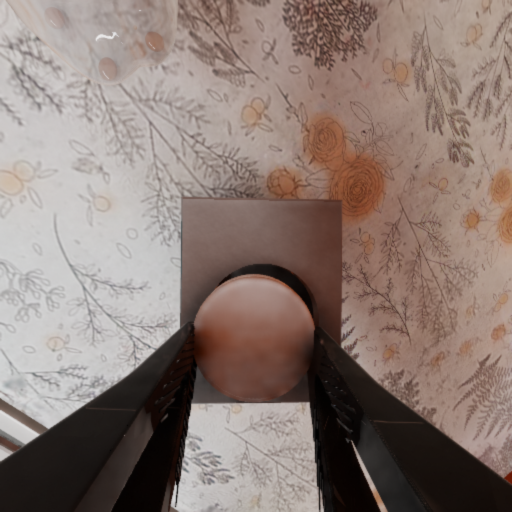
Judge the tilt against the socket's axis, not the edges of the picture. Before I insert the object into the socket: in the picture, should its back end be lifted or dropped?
Dropped
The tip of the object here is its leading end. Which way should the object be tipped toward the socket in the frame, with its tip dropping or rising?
rising
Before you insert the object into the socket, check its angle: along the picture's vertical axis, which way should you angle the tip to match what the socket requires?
Up
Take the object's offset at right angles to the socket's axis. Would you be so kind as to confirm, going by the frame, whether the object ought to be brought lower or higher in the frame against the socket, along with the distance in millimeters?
Higher, 2.3 mm
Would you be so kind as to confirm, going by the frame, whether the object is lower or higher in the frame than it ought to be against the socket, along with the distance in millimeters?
Lower, 2.3 mm
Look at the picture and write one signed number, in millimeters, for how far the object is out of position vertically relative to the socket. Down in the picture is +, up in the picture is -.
+2.3 mm
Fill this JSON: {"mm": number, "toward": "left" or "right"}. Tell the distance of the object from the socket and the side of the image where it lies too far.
{"mm": 3.4, "toward": "left"}
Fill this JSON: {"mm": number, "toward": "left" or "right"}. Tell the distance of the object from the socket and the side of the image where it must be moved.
{"mm": 3.4, "toward": "right"}
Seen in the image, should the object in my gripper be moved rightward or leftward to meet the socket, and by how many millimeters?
Rightward, 3.4 mm
